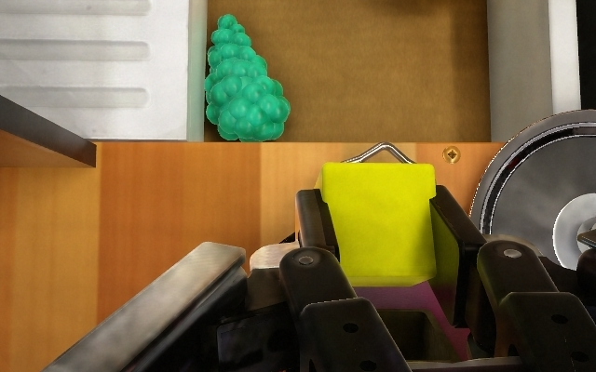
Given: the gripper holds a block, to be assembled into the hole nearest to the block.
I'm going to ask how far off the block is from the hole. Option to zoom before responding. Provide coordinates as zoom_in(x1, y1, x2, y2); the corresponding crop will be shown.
zoom_in(230, 22, 580, 372)
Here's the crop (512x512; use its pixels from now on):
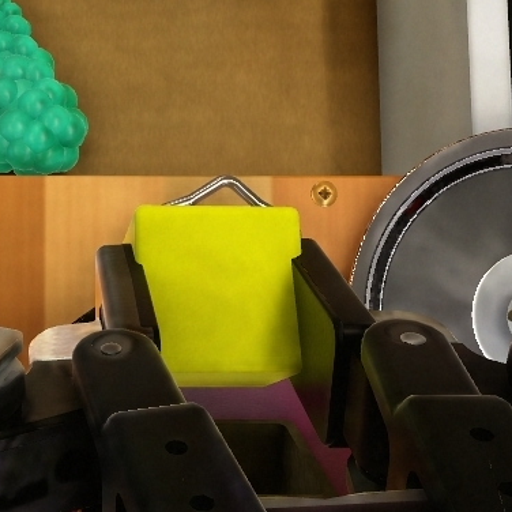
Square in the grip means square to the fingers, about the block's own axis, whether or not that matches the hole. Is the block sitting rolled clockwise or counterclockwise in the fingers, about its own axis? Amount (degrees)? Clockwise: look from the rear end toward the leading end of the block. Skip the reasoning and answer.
Counterclockwise, 1 deg
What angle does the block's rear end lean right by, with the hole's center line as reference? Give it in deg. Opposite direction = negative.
-5
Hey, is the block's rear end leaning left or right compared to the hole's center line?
Left
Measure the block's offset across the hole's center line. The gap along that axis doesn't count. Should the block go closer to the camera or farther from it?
Farther
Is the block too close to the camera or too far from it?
Too close
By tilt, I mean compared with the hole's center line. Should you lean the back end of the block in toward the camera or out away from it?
toward
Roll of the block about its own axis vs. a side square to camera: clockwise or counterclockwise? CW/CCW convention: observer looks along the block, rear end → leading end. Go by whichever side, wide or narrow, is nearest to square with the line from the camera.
Counterclockwise
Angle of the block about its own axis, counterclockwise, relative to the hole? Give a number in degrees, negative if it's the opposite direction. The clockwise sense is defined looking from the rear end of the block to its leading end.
2
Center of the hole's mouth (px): [221, 455]
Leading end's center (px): [208, 380]
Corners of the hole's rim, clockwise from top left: [133, 422], [284, 423], [326, 495], [146, 494]
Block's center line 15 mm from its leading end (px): [205, 299]
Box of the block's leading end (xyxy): [121, 371, 311, 387]
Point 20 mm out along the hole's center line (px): [226, 356]
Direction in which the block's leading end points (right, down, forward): [0.01, 0.97, -0.25]
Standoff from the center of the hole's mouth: 17 mm
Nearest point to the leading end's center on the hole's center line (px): [225, 369]
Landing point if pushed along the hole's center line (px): [204, 469]
